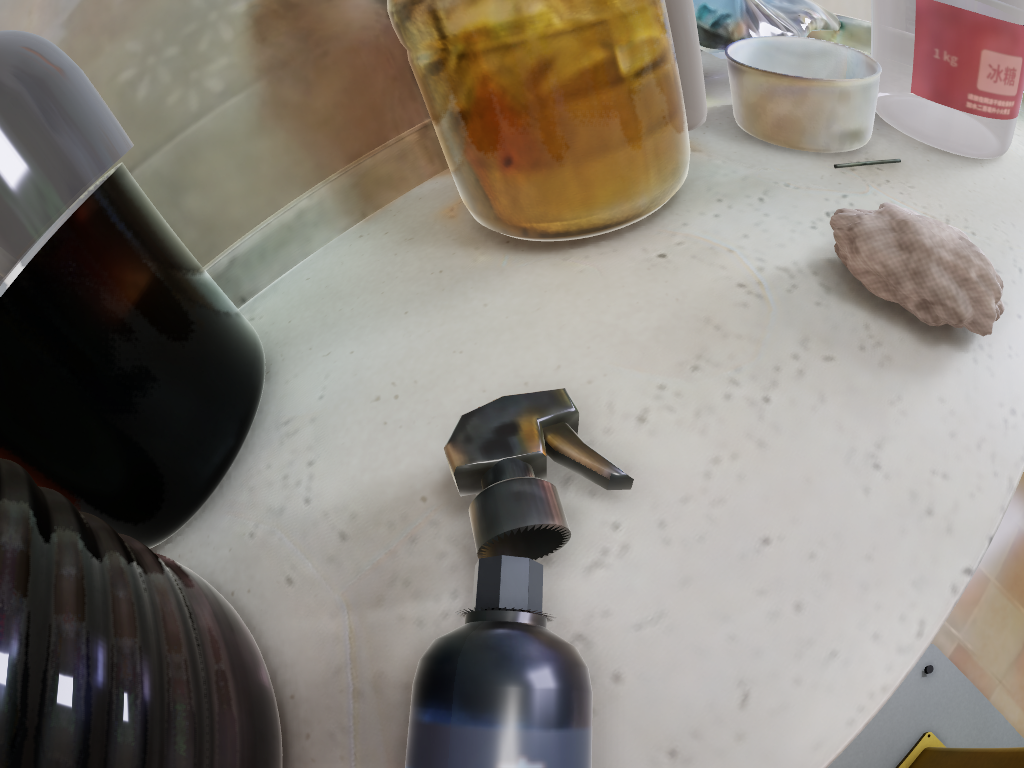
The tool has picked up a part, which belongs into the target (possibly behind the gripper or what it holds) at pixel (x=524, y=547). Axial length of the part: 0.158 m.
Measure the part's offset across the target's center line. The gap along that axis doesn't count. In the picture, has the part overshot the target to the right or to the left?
It has overshot to the left.
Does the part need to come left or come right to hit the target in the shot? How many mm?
Right, 6 mm
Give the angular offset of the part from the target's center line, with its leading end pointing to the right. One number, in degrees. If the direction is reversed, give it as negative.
15
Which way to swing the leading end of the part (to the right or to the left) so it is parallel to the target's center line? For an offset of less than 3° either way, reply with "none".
left
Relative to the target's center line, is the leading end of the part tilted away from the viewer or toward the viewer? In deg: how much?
3° toward
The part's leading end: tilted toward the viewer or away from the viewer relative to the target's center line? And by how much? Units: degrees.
3° toward
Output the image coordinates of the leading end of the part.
[508, 565]
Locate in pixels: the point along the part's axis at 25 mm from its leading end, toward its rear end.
[504, 646]
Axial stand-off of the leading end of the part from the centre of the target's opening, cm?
0.5 cm
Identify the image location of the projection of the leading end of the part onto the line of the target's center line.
[528, 561]
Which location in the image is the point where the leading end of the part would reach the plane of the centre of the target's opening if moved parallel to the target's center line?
[505, 551]
